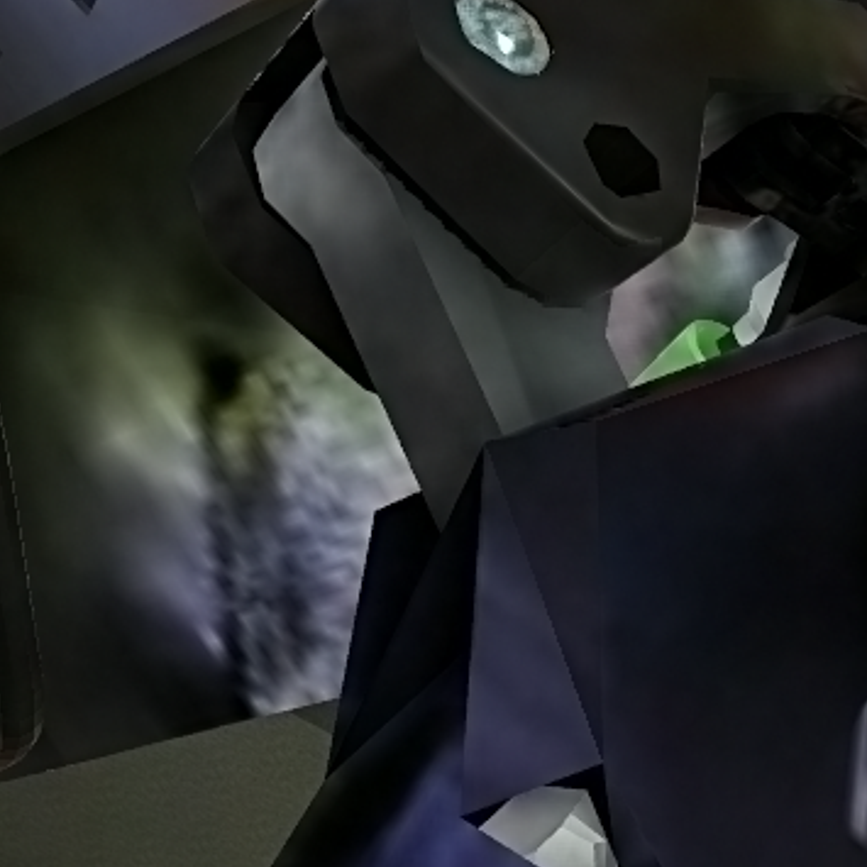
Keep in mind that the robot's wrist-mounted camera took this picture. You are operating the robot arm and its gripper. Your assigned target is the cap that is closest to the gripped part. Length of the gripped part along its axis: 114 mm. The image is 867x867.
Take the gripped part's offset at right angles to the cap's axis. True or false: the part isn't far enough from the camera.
True
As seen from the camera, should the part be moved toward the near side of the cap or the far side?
far
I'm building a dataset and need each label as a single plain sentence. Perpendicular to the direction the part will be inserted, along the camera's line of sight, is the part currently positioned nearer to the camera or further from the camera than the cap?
It is positioned nearer to the camera.
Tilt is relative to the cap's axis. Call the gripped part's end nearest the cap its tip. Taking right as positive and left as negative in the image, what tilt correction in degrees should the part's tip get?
9°
